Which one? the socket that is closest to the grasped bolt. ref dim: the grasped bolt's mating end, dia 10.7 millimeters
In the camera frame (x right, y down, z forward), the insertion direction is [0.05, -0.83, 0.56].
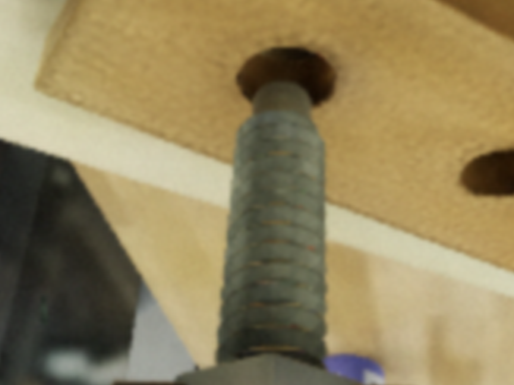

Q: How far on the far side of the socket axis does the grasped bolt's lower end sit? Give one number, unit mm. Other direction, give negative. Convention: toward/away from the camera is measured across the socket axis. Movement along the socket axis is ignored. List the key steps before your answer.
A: Leading end at [282, 100], socket at [287, 82]
Gap along the axis ≈ 1.5 mm
Pushed straight in, it lands at [282, 91]
Its miss has a component of 9.5 px to the far side
Scale that way ≈ 5.15 px/mm
Offset = 9.5 / 5.15 = 1.8 mm
Answer: +1.8
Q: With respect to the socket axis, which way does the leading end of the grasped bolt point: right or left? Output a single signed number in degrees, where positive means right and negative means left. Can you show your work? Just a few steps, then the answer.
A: Leading end at [282, 100]
30 mm back along its center line: [273, 302]
If it were straight, that would be at [270, 318]
The difference has a component of 2.2 px right
At about 9.56 px/mm, that's 2.2 / 9.56 = 0.2 mm
Its rear end leans asin(0.2 / 30) = 0° that way
Answer: 0
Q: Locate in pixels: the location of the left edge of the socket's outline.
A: [239, 79]
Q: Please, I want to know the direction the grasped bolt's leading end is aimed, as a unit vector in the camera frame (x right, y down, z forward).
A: [0.04, -0.75, 0.66]
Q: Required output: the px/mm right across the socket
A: 7.9
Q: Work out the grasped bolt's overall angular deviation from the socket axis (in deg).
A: 7
